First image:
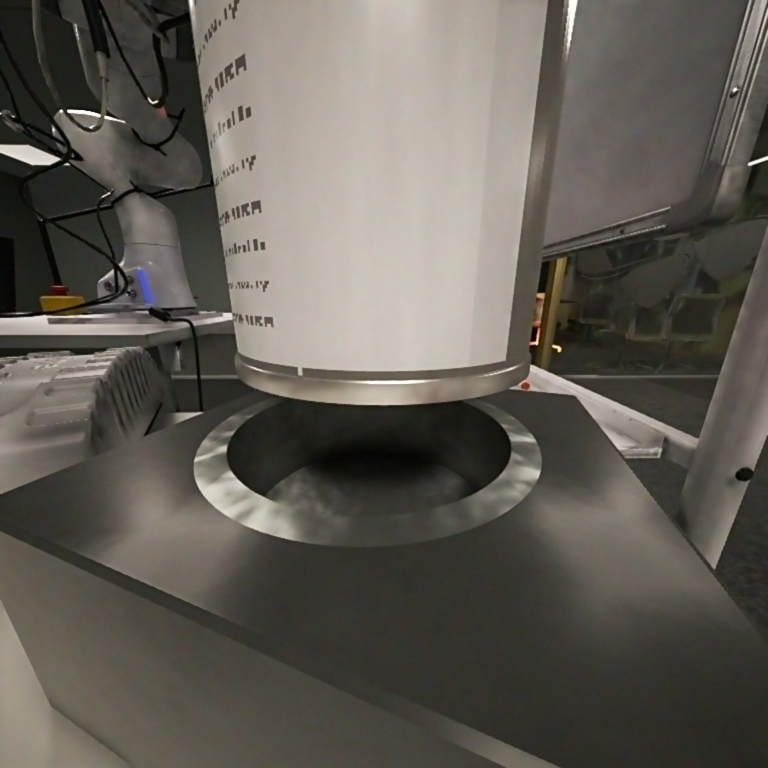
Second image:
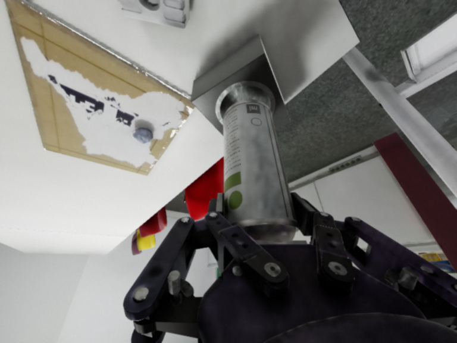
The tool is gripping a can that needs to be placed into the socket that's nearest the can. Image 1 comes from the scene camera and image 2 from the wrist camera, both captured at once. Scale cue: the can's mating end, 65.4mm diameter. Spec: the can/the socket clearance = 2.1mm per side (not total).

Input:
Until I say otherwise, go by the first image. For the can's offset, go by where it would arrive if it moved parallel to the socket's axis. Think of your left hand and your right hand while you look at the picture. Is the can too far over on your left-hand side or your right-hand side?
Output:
It's too far over on the right-hand side.
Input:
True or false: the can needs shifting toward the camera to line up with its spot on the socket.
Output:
False
